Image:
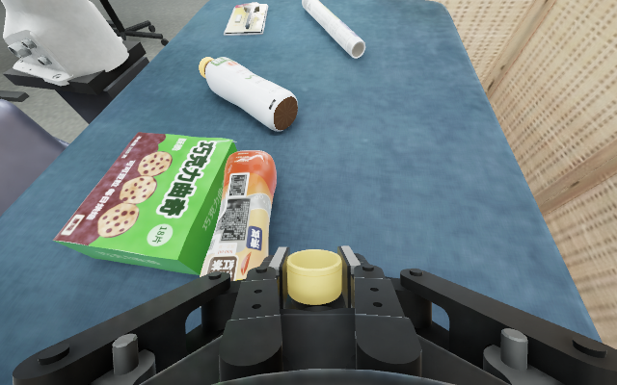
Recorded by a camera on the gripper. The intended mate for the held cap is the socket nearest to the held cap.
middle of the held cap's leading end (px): (314, 290)
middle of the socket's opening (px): (319, 299)
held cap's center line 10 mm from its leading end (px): (314, 273)
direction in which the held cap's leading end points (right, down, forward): [0.02, 0.99, 0.10]
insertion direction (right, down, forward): [0.02, 1.00, -0.01]
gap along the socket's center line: 0.56 cm
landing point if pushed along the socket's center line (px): (314, 300)
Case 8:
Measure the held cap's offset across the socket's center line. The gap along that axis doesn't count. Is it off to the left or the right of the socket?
left
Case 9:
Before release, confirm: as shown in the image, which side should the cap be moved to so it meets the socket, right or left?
Right
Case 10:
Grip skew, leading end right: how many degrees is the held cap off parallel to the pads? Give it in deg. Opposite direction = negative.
0
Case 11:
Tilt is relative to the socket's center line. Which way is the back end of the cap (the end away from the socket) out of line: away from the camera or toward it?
Toward it
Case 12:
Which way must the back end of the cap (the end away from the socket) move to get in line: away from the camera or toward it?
Away from the camera
